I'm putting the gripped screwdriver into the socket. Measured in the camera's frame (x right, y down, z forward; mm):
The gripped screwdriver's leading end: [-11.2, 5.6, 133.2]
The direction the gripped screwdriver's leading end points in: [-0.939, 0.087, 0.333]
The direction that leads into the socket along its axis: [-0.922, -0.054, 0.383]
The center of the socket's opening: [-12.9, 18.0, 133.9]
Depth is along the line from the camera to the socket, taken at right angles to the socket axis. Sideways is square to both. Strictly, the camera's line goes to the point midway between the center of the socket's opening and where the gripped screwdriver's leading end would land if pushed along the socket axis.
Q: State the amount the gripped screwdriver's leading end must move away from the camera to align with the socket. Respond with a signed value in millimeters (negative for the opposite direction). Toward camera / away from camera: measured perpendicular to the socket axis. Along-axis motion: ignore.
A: +1.6
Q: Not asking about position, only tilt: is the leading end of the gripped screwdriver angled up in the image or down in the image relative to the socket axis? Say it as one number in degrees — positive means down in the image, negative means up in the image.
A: +8
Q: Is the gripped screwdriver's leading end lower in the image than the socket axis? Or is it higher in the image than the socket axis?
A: higher
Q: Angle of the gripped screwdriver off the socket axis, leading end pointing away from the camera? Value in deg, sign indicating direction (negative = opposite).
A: -2
